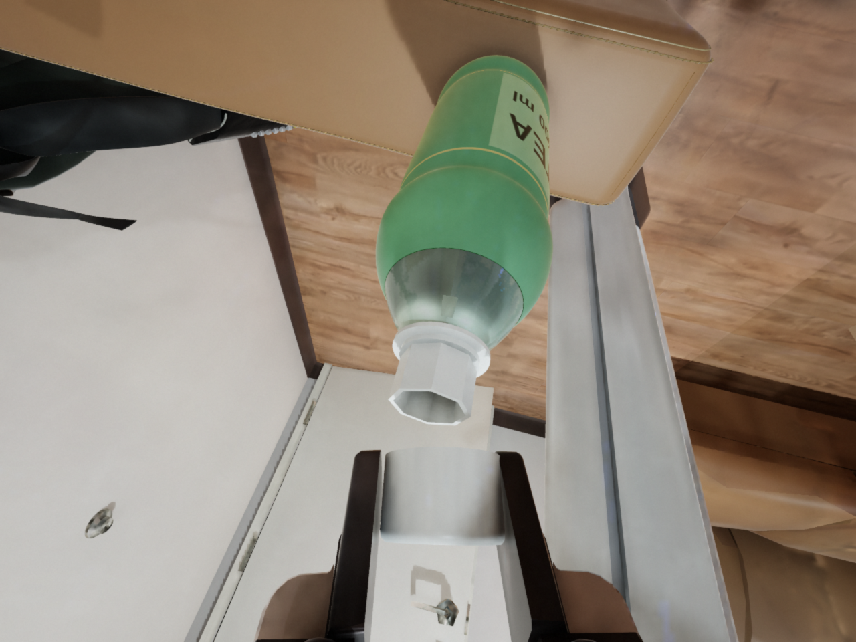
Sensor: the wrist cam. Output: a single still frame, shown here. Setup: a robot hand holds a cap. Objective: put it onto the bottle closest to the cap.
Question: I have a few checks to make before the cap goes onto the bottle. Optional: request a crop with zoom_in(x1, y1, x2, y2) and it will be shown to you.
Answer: zoom_in(350, 340, 580, 570)
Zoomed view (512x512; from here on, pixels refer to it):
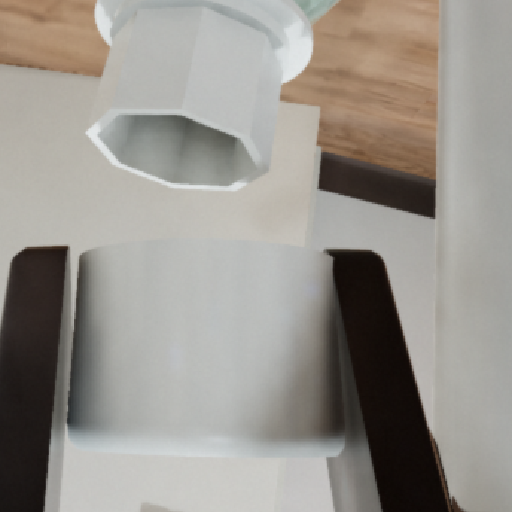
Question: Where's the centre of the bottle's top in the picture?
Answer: (176, 153)
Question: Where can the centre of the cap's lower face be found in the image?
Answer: (206, 262)
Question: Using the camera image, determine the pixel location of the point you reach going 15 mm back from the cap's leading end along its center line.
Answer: (206, 408)
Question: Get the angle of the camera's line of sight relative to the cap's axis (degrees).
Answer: 81°
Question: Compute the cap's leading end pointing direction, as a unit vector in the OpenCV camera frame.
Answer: [0.02, -0.87, 0.49]
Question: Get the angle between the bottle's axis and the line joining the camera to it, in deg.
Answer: 66°
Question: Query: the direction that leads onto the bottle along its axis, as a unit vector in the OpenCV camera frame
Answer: [0.21, -0.77, 0.60]
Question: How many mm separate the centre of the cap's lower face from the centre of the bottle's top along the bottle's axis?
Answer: 14 mm
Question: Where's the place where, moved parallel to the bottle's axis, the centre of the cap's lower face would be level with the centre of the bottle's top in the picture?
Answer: (227, 152)
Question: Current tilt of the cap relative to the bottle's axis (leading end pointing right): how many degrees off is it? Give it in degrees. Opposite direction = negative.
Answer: -11
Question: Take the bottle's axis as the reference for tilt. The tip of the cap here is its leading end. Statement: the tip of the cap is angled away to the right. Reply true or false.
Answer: false
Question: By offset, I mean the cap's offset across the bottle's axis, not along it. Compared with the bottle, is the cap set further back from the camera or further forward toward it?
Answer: Further forward
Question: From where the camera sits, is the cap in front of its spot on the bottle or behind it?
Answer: in front
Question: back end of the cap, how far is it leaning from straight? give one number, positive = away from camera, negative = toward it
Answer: +8°
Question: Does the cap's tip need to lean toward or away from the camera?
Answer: It needs to lean away from the camera.
